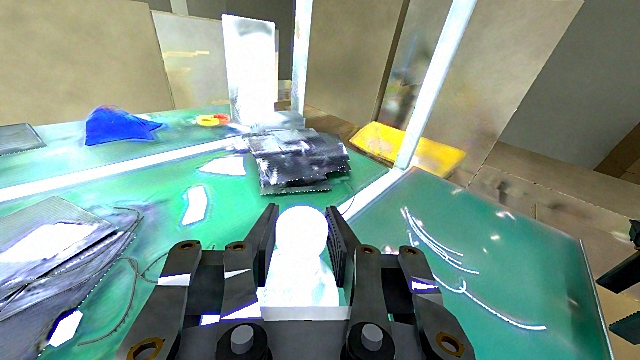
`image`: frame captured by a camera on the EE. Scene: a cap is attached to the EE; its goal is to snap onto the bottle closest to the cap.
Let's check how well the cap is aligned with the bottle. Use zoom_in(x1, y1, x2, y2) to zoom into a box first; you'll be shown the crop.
zoom_in(240, 180, 360, 300)
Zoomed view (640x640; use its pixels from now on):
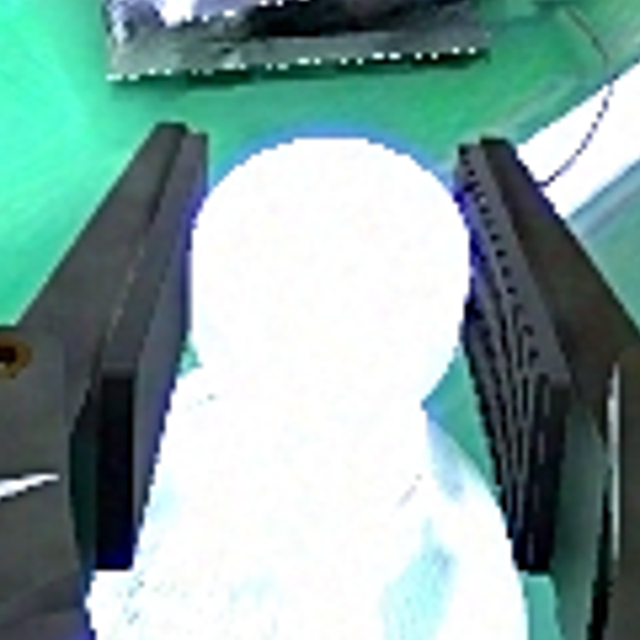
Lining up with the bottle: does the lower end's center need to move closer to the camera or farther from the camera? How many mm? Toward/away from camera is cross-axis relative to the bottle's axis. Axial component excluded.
Closer, 0.1 mm
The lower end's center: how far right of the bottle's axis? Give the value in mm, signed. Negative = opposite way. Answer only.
-2.1
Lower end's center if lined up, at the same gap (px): (342, 314)
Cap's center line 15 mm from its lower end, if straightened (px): (336, 232)
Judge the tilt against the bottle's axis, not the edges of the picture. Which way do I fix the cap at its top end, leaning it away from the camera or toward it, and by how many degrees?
Away from the camera, 11°
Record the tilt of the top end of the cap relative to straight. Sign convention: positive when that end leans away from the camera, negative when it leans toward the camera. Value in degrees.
-11°
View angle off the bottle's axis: 35 degrees
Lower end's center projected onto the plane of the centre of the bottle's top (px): (312, 427)
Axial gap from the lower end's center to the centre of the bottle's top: 25.7 mm
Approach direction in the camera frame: [-0.13, 0.82, 0.56]
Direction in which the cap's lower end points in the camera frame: [-0.11, 0.70, 0.70]
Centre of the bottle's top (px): (326, 430)
